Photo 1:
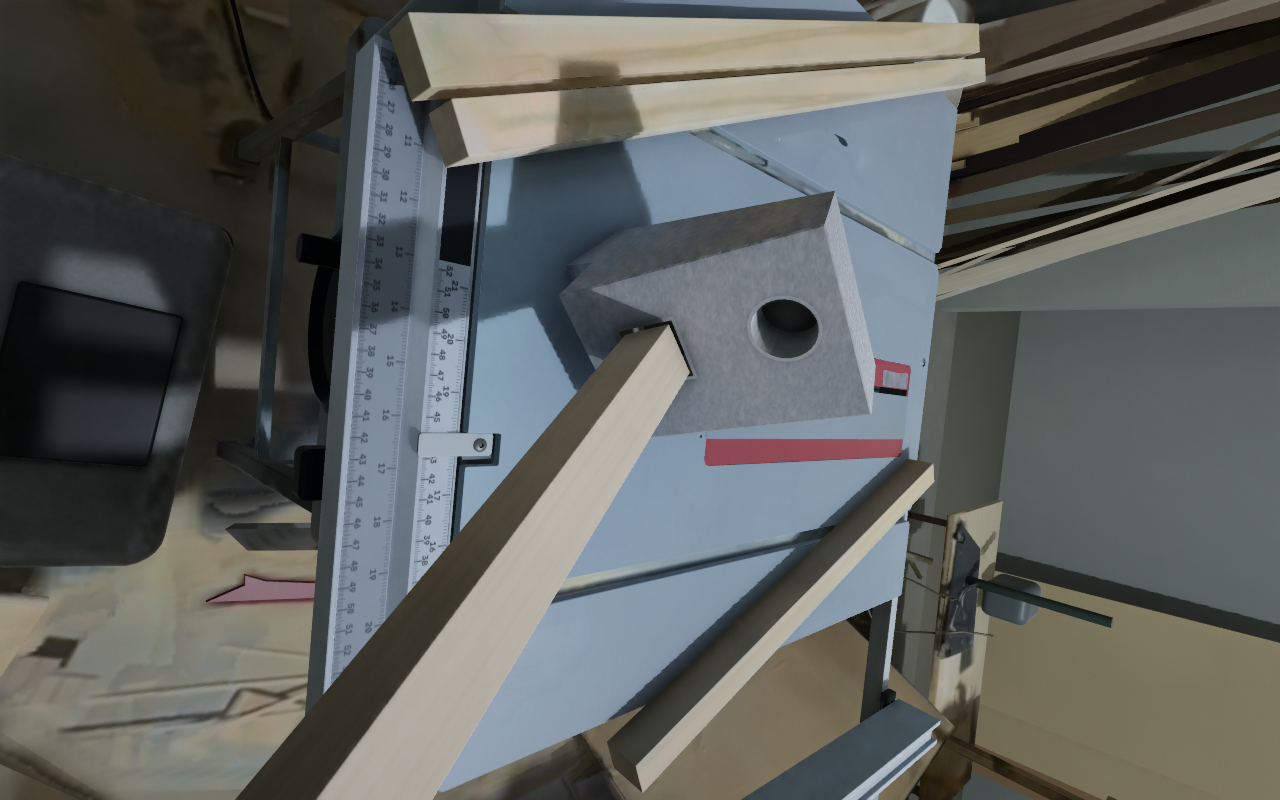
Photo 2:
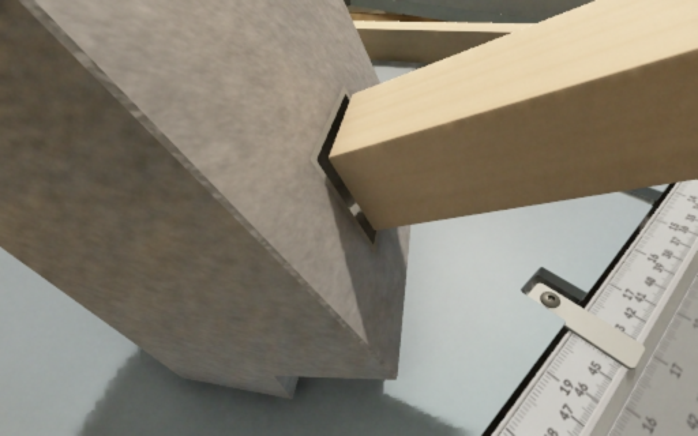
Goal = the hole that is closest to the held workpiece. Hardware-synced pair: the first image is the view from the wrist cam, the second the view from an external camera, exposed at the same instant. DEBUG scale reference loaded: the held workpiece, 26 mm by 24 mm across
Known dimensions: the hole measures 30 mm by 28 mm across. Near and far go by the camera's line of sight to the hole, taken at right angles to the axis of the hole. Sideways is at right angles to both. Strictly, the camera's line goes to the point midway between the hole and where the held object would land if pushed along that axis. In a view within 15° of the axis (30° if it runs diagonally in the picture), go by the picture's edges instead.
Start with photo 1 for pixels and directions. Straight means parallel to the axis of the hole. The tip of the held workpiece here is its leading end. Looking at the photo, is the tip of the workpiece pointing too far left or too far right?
It's pointing too far right.
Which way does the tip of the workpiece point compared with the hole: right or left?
Right
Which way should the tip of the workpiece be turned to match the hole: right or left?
Left
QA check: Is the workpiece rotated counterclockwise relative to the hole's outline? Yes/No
Yes
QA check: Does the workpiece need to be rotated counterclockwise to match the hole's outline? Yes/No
No
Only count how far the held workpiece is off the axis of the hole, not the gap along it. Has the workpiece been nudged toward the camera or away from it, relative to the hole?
Toward it
